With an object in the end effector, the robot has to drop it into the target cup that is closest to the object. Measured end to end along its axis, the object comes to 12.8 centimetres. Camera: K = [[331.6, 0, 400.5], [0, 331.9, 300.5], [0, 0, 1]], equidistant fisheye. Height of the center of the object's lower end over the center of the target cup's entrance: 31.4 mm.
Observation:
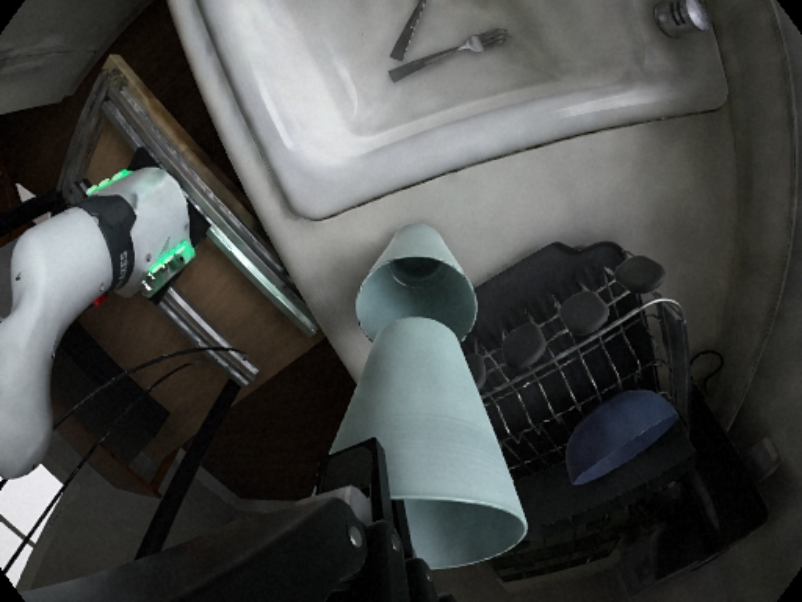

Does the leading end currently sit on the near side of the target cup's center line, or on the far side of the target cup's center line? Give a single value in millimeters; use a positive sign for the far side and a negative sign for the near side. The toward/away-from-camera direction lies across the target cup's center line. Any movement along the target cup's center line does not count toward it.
+10.8
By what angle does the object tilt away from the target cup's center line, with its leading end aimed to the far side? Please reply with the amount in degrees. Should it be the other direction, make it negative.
+1
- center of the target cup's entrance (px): (416, 311)
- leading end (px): (416, 350)
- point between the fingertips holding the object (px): (358, 463)
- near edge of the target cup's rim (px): (418, 256)
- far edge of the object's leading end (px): (415, 381)
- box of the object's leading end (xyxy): [374, 315, 457, 381]
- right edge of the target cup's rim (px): (475, 313)
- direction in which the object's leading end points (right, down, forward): [0.04, -0.49, 0.87]
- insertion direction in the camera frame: [0.06, -0.50, 0.86]
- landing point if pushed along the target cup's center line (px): (417, 324)
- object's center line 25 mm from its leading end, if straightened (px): (415, 377)
